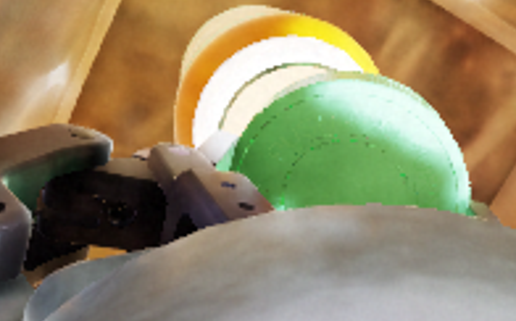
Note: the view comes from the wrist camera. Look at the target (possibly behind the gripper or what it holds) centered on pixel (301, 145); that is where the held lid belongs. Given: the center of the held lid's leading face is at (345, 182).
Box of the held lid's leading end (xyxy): [233, 70, 458, 284]
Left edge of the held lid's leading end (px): (233, 181)
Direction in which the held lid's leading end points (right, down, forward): [0.01, -0.24, 0.97]

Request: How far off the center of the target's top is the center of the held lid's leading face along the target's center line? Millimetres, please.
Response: Can't tell exactly at this size: probably 18 to 40 mm. A closer look would help.
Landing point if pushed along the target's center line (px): (324, 155)

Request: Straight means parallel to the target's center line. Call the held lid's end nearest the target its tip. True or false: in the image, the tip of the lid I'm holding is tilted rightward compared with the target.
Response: True

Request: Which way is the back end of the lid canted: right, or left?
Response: It's canted left.

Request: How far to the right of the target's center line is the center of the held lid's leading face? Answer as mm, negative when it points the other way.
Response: +8.6

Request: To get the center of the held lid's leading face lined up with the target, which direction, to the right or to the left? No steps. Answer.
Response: Left

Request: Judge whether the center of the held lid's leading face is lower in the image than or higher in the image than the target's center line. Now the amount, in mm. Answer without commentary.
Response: Lower, 4.2 mm

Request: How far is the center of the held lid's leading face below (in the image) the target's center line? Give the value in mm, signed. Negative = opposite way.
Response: +4.2
